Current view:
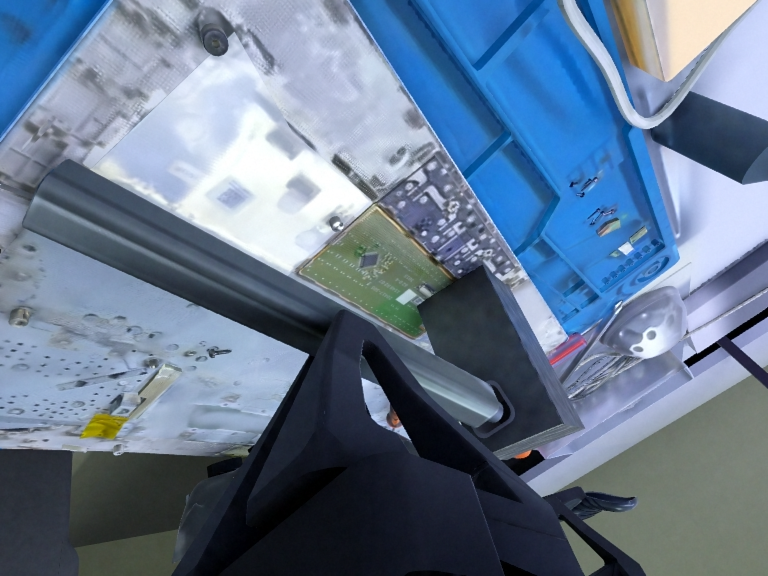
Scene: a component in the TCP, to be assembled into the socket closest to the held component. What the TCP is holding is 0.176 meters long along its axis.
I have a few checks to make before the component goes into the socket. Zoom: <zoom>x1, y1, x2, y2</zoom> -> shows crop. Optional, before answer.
<zoom>390, 290, 580, 480</zoom>
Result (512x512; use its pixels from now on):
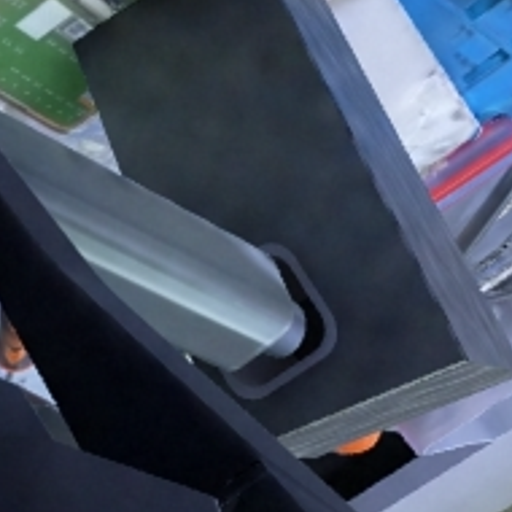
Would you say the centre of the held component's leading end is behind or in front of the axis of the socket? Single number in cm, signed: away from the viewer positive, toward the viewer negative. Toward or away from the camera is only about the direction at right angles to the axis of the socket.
-0.50
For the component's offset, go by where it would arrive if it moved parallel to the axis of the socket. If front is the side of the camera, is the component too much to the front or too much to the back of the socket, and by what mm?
Too much to the front, 5.0 mm.
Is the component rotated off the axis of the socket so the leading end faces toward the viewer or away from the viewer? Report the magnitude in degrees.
17.6 deg toward
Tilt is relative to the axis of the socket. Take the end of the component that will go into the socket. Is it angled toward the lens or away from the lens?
Toward the lens
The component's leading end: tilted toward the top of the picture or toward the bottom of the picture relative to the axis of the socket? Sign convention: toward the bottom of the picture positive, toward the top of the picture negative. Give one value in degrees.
9.9
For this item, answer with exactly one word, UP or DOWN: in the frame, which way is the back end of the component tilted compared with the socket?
UP
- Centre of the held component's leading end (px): (282, 328)
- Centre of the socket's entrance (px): (261, 320)
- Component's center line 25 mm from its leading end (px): (183, 280)
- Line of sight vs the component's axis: 40.2 deg
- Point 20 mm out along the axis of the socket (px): (211, 310)
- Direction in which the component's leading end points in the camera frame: [0.75, 0.45, 0.49]
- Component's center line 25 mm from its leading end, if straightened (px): (219, 316)
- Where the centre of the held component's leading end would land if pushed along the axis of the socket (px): (288, 329)
